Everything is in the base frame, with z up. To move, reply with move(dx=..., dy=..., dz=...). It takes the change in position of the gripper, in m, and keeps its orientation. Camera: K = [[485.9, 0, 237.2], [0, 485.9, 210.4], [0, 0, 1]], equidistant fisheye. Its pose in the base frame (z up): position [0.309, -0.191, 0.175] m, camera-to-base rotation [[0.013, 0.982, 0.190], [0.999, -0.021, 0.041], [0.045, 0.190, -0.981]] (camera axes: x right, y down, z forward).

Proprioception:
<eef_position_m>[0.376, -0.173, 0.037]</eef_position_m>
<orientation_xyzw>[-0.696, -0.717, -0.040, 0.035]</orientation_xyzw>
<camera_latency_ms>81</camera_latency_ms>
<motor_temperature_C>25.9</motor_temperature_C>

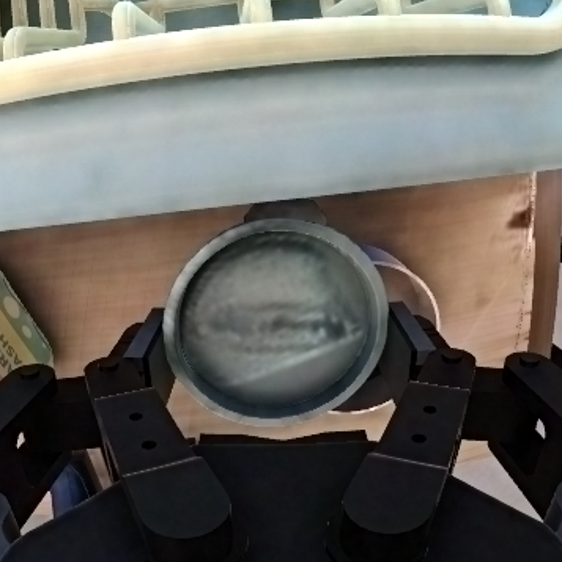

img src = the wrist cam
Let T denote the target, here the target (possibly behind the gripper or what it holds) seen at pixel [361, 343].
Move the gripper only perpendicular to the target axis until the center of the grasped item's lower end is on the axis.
move(dx=0.019, dy=0.033, dz=0.000)
